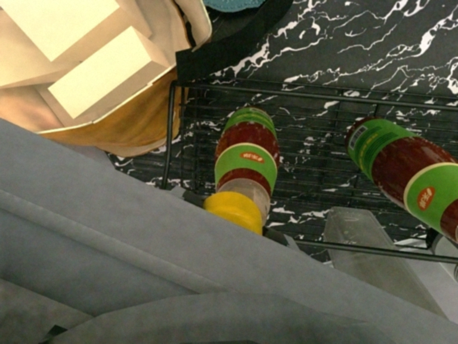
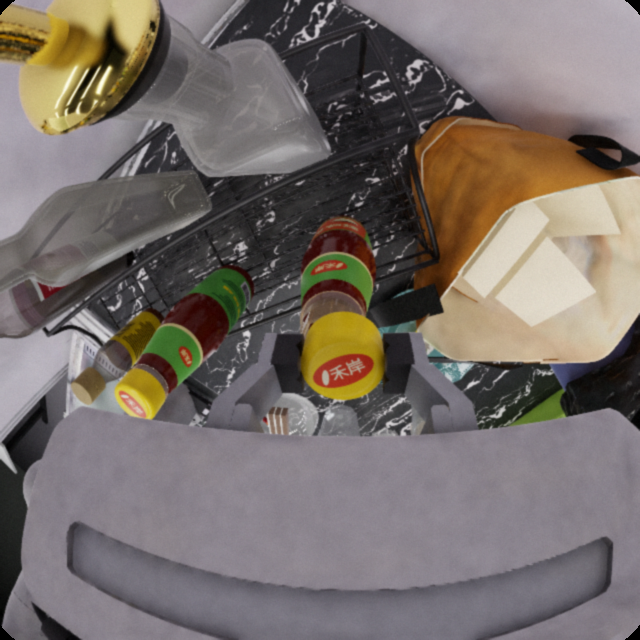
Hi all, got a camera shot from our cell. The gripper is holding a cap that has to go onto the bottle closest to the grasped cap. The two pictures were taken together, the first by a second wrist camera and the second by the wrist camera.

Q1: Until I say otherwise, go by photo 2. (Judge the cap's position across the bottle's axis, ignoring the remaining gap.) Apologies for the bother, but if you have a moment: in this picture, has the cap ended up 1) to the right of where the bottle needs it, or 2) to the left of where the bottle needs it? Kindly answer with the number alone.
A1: 1
